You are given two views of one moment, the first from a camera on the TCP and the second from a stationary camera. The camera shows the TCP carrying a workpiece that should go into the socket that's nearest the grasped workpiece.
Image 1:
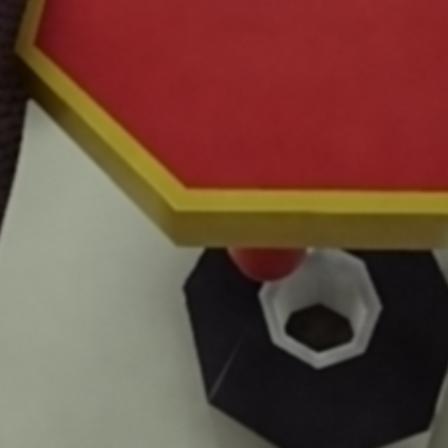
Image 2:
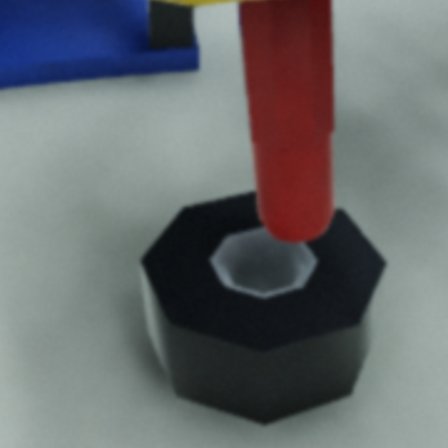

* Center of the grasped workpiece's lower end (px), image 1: (266, 249)
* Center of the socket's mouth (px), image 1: (319, 300)
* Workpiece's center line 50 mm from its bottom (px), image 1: (289, 27)
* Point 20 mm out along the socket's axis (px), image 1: (320, 240)
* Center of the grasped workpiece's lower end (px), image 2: (297, 224)
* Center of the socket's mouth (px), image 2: (263, 260)
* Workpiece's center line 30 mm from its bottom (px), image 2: (287, 66)
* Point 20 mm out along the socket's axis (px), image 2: (266, 172)
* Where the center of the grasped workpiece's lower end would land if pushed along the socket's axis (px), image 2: (294, 284)
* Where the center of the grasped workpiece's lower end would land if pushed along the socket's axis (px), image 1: (268, 290)

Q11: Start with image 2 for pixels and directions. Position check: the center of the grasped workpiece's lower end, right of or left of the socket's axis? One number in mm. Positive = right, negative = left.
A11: 5.9

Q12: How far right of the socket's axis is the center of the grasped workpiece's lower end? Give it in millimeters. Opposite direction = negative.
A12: 5.9

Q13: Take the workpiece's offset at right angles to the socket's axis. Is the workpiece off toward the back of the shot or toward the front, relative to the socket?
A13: Toward the front

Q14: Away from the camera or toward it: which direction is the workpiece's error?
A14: Toward the camera.

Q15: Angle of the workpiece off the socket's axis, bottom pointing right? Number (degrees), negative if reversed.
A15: 6

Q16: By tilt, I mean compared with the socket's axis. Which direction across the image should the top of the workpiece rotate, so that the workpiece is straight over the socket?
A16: Right
